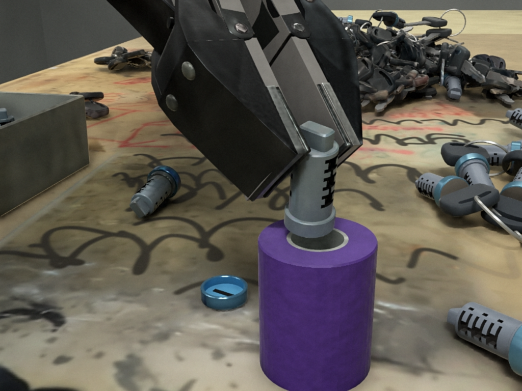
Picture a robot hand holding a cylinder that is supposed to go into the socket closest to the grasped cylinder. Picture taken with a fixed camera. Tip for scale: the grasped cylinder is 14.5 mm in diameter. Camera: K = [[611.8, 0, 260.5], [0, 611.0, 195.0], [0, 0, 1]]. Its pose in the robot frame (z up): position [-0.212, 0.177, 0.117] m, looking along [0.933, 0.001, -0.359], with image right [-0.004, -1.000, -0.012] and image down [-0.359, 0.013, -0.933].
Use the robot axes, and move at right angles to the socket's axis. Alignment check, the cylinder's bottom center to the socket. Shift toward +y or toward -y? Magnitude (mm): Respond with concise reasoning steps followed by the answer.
Move to the right ≈ 2.5 mm, along [-0.09, -1.00, 0.00]
Move away from the viewer ≈ -1.3 mm, along [1.00, -0.09, 0.00]
y: 2.5 × -1.0 + -1.3 × -0.09 = -2.4 mm
=> 2.4 mm -y
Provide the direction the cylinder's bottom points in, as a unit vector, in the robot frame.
[0.22, 0.04, -0.98]
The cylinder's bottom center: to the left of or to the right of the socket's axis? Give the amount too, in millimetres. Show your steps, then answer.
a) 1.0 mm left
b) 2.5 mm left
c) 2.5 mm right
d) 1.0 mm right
Bottom at [309, 223], socket at [317, 238]
Gap along the axis ≈ 4.0 mm
Pushed straight in, it lands at [308, 235]
Its miss has a component of 8.6 px to the left
Scale that way ≈ 3.46 px/mm
Offset = 8.6 / 3.46 = 2.5 mm
=> b
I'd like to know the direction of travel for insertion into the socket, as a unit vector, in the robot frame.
[0.00, 0.00, -1.00]
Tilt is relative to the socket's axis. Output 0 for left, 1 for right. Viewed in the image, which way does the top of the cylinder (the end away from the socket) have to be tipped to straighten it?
0
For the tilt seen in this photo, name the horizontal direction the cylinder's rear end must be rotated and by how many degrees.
Left, 3°
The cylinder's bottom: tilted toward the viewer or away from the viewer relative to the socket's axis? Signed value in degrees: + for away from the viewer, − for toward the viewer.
+12
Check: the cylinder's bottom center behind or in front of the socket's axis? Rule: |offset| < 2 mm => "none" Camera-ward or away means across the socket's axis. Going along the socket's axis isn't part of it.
none
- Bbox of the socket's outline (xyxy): [290, 227, 344, 249]
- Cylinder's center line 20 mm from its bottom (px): [314, 163]
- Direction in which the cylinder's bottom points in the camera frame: [-0.03, 0.83, 0.55]
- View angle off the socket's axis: 65°
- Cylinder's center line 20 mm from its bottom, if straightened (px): [310, 157]
